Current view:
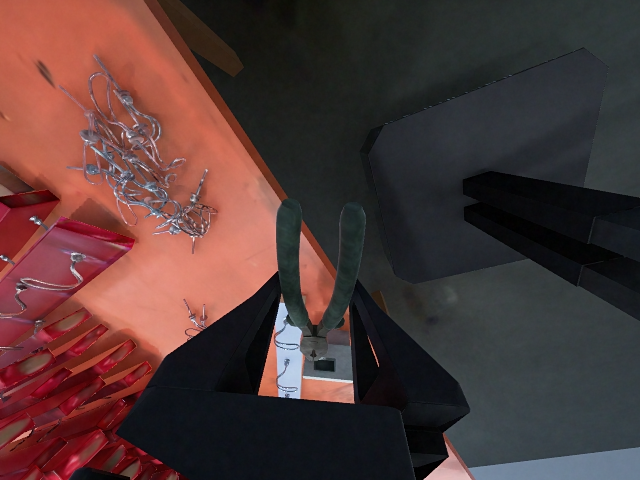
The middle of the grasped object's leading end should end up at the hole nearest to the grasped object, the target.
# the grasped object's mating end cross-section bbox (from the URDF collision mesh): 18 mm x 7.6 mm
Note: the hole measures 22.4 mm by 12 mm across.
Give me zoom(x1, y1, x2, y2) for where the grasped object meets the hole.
zoom(260, 310, 360, 410)
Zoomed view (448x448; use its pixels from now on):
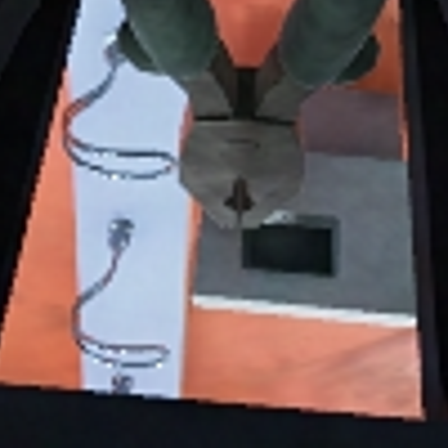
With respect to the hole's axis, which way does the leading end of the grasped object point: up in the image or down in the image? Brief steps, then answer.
Leading end at (238, 216)
50 mm back along its center line: (245, 107)
If it were straight, that would be at (242, 164)
The difference has a component of 58.6 px up in the image
At about 6.02 px/mm, that's 58.6 / 6.02 = 9.7 mm
Its tail end leans asin(9.7 / 50) = 11° that way, so its leading end points down in the image
So: down
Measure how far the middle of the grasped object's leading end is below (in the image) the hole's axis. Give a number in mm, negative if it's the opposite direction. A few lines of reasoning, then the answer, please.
Leading end at (238, 216), hole at (290, 242)
Gap along the axis ≈ 13.9 mm
Pushed straight in, it lands at (237, 227)
Its miss has a component of 14.5 px up in the image
Scale that way ≈ 5.02 px/mm
Offset = 14.5 / 5.02 = 2.9 mm
So: -2.9
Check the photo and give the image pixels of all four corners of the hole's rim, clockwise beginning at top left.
(244, 208), (339, 217), (338, 278), (239, 268)
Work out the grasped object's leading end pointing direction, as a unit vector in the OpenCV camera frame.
[-0.05, 0.78, 0.62]
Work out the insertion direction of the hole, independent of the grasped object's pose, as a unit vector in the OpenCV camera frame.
[-0.04, 0.64, 0.76]
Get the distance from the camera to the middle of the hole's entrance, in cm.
24.1 cm
